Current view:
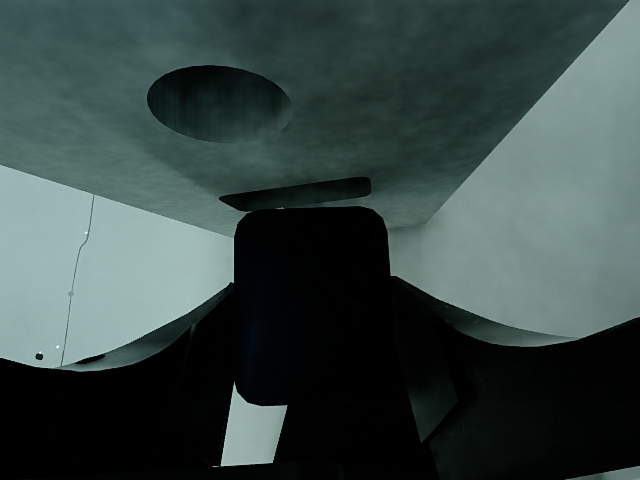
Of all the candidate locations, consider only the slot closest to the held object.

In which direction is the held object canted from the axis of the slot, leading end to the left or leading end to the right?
Right
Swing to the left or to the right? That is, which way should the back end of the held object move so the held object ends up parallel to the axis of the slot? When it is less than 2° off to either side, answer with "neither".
Right
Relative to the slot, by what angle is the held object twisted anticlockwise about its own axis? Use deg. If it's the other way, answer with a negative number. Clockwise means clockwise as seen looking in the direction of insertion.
-10
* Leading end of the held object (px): (310, 212)
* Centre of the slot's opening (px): (297, 196)
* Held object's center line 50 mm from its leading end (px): (314, 323)
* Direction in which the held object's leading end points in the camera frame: [-0.04, -0.99, 0.16]
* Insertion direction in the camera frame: [-0.09, -0.99, 0.15]
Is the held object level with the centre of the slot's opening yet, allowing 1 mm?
No
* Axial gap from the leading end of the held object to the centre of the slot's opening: 7.6 mm
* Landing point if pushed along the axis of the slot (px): (309, 197)
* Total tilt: 3°
